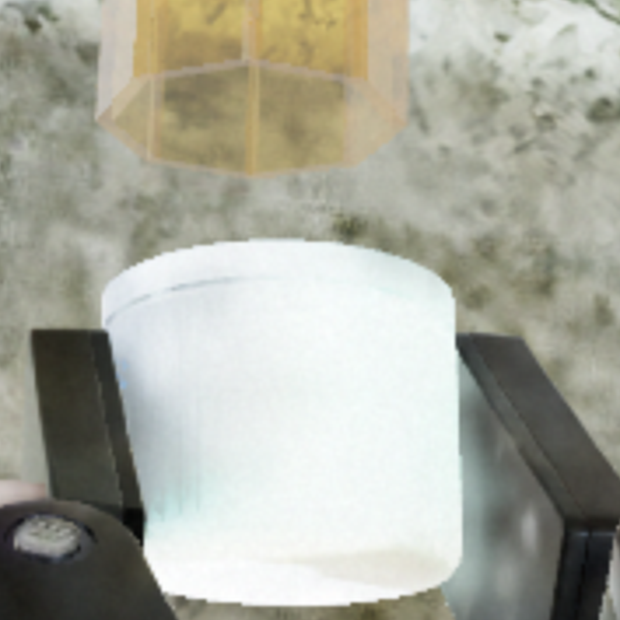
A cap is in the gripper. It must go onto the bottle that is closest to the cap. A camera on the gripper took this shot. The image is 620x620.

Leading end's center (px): [274, 304]
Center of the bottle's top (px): [249, 124]
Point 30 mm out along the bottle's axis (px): [240, 462]
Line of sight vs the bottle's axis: 67 degrees
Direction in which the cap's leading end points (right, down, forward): [0.06, -0.93, 0.36]
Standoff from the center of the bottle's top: 13 mm
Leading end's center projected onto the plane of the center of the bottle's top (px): [277, 175]
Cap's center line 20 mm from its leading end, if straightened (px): [270, 521]

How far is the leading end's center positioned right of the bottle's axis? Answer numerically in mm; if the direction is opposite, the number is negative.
3

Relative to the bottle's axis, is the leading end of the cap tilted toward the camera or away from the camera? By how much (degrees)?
Away, 4 degrees

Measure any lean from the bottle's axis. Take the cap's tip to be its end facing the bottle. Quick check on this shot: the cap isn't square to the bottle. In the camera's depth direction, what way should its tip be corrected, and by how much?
Toward the camera, 4°

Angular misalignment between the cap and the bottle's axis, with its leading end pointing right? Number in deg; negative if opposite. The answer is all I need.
-1

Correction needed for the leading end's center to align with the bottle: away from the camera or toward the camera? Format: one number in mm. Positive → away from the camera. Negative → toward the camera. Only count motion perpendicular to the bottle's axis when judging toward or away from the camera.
-12

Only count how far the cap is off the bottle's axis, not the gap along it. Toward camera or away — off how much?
12 mm away from the camera.
